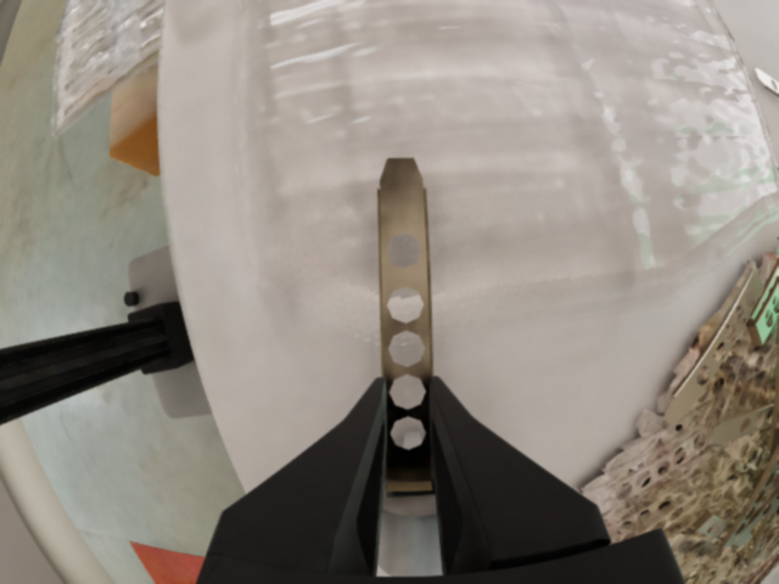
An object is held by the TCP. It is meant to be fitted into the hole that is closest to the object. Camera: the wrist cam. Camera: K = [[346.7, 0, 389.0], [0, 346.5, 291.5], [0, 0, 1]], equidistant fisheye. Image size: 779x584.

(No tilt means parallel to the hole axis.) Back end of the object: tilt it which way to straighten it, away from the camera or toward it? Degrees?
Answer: Toward the camera, 7°
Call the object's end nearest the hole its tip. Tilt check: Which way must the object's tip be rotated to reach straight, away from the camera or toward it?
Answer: The tip must be rotated 7° away from the camera.
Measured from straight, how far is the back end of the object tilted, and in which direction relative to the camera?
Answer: 7°, away from the camera
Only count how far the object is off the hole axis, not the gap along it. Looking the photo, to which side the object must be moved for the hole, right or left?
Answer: Right
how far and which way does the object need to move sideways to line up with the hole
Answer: 2.9 mm right
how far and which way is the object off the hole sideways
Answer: 2.9 mm left
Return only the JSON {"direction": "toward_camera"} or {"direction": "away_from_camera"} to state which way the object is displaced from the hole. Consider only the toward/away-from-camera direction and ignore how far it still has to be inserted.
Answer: {"direction": "toward_camera"}
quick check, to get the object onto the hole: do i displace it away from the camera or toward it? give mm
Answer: away from the camera, 4.3 mm
